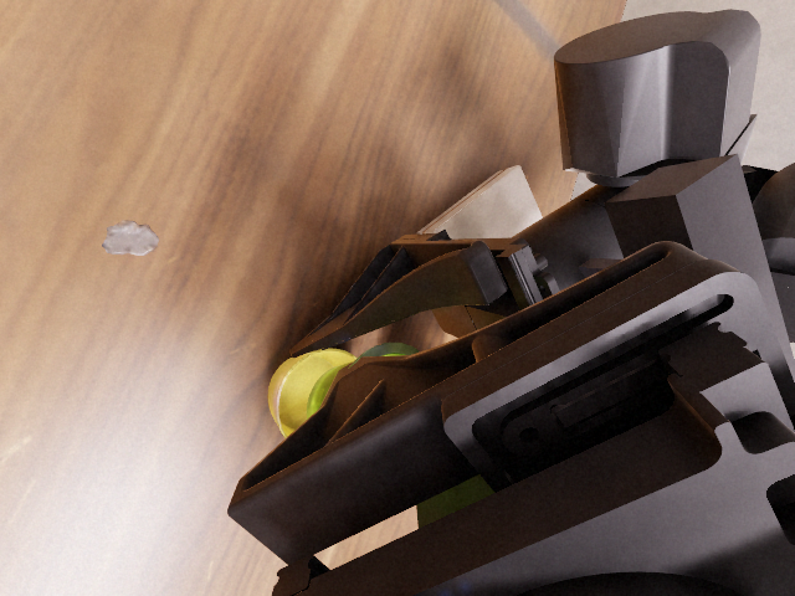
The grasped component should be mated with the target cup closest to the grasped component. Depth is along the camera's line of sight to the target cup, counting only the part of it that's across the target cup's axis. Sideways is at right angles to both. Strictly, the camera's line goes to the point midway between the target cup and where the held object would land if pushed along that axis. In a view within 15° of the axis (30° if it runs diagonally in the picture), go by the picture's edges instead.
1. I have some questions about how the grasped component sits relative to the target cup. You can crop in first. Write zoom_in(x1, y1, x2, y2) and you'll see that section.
zoom_in(190, 290, 410, 510)
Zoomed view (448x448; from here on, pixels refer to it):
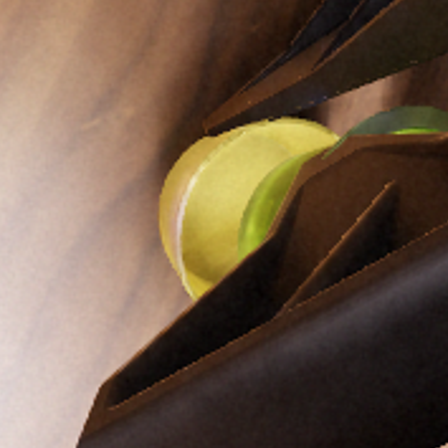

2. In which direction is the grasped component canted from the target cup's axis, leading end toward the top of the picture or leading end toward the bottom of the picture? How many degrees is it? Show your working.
Leading end at [315, 241]
10 mm back along its center line: [341, 244]
If it were straight, that would be at [336, 250]
The difference has a component of 7.3 px toward the top of the picture
At about 4.95 px/mm, that's 7.3 / 4.95 = 1.5 mm
Its back end leans asin(1.5 / 10) = 9° that way, so its leading end points toward the bottom of the picture
So: down, 9°

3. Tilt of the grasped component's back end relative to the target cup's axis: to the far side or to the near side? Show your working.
Leading end at [315, 241]
10 mm back along its center line: [341, 244]
If it were straight, that would be at [336, 250]
The difference has a component of 2.6 px to the far side
At about 4.09 px/mm, that's 2.6 / 4.09 = 0.6 mm
Its back end leans asin(0.6 / 10) = 3° that way, so its leading end points to the near side
So: far side

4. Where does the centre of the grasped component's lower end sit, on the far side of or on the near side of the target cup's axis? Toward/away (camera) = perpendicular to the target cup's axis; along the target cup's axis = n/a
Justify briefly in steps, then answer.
Leading end at [315, 241], target cup at [281, 226]
Gap along the axis ≈ 22.2 mm
Pushed straight in, it lands at [272, 222]
Its miss has a component of 9.2 px to the near side
Scale that way ≈ 3.74 px/mm
Offset = 9.2 / 3.74 = 2.5 mm
So: near side

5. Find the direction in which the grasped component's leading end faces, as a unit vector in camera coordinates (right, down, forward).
[-0.65, 0.11, 0.75]

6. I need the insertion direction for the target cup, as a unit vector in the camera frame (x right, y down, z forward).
[-0.55, 0.01, 0.83]

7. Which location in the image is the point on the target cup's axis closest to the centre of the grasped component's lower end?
[324, 244]
